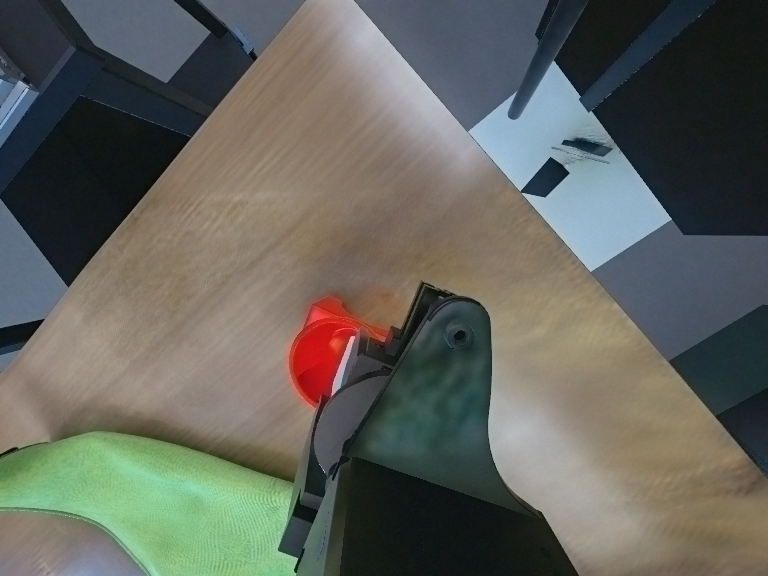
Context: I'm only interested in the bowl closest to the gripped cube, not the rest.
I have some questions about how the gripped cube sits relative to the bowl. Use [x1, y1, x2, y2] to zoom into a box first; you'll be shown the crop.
[240, 180, 530, 470]
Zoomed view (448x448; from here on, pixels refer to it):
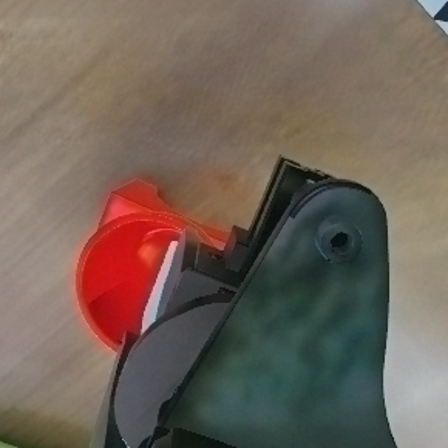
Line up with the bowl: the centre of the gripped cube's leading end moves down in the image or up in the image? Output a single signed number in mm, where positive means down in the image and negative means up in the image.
+4.6
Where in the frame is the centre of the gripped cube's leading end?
(198, 290)
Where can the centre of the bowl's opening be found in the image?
(149, 290)
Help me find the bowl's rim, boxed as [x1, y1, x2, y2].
[82, 221, 219, 357]
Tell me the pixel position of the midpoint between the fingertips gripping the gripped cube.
(203, 315)
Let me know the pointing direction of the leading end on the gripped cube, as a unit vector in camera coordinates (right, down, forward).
[-0.09, -0.19, 0.98]
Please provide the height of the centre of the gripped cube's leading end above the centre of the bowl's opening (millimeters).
8.3 mm
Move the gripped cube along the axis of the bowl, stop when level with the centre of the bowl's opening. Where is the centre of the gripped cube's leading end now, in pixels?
(204, 279)
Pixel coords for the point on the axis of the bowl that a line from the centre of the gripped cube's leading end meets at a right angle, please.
(139, 301)
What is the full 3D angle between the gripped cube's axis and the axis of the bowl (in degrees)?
16°
